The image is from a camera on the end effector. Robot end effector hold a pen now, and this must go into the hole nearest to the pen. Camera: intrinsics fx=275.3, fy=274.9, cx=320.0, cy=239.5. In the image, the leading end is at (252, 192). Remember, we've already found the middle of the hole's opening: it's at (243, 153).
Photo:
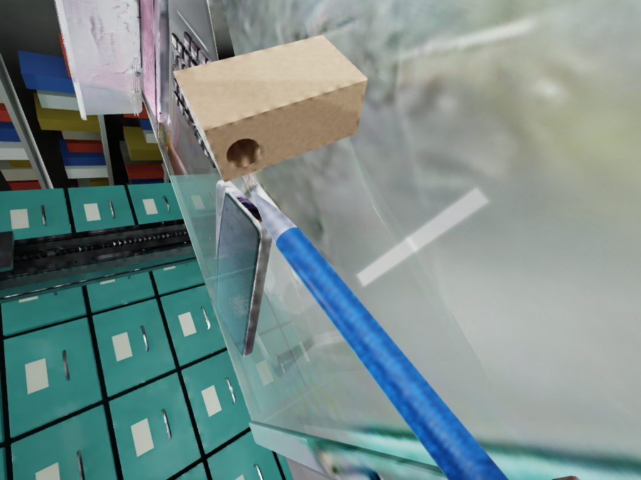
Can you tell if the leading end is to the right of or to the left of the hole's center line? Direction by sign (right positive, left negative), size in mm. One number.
-4

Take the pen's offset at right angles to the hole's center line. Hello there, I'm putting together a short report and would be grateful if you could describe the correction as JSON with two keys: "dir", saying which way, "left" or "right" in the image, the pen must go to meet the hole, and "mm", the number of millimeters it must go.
{"dir": "right", "mm": 4}

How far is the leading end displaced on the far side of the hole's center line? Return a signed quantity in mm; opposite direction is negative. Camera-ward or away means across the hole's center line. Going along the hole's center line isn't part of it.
-5

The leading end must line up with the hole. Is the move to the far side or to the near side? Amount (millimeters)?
far side, 5 mm

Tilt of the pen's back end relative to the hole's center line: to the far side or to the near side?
near side

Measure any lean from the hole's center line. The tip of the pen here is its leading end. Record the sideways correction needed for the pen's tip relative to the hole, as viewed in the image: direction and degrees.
Right, 7°
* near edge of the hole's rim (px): (236, 140)
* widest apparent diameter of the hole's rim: 35 px
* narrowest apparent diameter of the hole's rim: 27 px
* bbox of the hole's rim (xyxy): [226, 138, 260, 167]
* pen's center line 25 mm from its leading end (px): (294, 245)
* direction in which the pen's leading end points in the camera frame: [-0.58, -0.67, 0.46]
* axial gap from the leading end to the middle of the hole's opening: 21 mm
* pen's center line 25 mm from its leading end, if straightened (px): (287, 254)
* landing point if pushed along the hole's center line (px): (228, 149)
